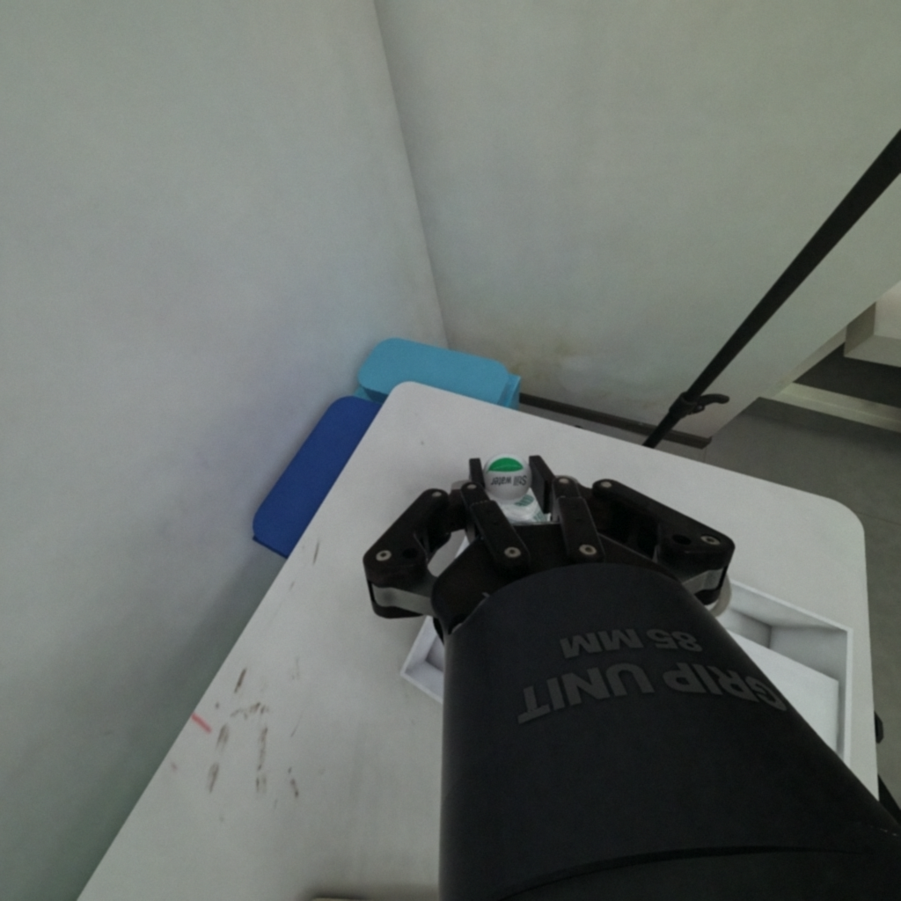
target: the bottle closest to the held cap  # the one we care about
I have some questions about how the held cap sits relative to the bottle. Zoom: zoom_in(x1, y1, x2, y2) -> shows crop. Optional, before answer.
zoom_in(450, 450, 570, 570)
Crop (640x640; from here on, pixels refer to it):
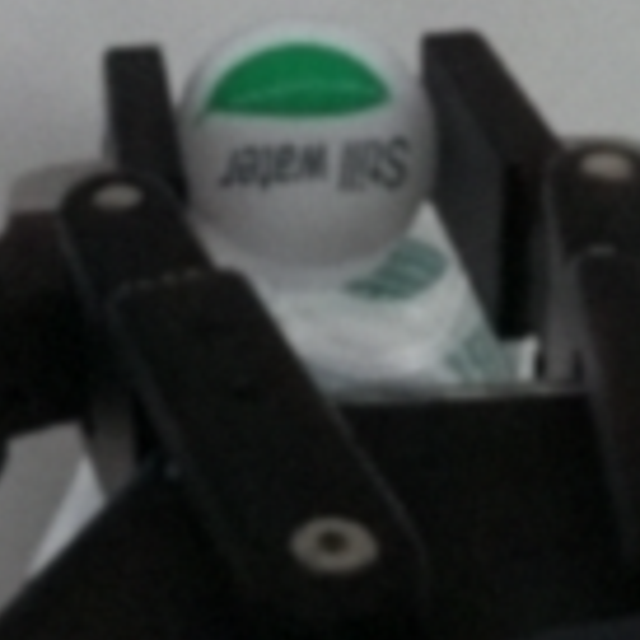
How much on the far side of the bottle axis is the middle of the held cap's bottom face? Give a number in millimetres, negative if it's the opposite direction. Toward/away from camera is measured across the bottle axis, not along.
4
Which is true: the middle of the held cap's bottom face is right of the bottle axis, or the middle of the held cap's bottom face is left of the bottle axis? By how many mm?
11 mm left
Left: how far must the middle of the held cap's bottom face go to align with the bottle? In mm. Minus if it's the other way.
-11
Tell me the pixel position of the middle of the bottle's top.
(376, 219)
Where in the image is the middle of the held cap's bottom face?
(291, 167)
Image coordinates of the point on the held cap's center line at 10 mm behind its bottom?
(300, 147)
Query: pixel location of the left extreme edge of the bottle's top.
(274, 210)
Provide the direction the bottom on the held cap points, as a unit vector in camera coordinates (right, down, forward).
[0.05, 0.33, 0.94]
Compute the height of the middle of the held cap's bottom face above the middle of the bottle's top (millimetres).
5
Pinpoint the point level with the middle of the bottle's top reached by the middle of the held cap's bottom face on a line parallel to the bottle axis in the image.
(291, 180)
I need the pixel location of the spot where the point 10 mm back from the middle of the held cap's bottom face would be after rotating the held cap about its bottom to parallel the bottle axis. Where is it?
(291, 138)
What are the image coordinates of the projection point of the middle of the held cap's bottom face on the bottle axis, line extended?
(378, 206)
